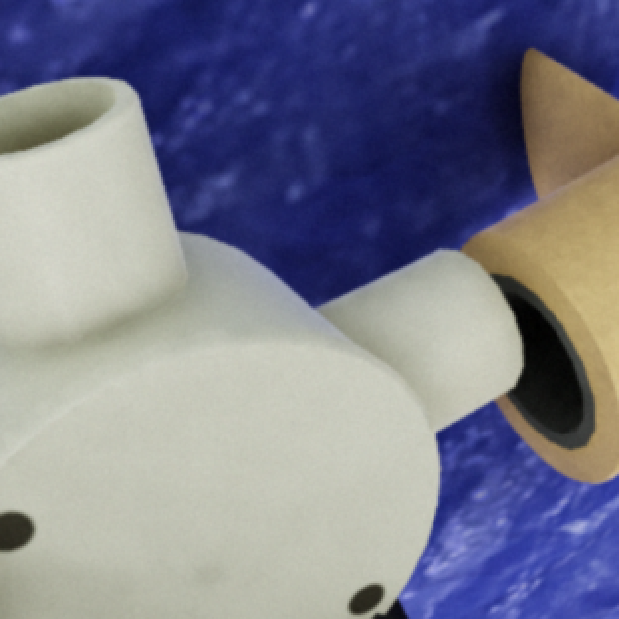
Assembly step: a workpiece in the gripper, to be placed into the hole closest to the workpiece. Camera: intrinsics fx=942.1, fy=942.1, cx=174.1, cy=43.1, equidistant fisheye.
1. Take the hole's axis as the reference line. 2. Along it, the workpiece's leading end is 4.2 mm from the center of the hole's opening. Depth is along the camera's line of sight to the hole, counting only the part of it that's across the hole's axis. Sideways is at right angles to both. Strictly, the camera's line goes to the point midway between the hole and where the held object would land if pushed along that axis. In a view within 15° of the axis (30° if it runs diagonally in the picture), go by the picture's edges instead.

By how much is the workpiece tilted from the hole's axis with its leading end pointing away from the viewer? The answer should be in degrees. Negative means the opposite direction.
4
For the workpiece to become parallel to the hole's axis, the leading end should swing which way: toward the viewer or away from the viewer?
toward
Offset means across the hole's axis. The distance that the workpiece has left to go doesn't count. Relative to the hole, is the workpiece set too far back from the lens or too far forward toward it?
Too far back from the lens, 1 mm.
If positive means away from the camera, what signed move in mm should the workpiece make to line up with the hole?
-1 mm
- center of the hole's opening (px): (531, 363)
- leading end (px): (474, 319)
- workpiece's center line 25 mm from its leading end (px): (336, 391)
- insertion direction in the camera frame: [0.91, -0.35, 0.22]
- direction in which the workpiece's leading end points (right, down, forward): [0.91, -0.31, 0.28]
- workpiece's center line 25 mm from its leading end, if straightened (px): (334, 393)
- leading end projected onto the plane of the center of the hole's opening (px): (496, 307)
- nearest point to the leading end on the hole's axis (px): (510, 376)
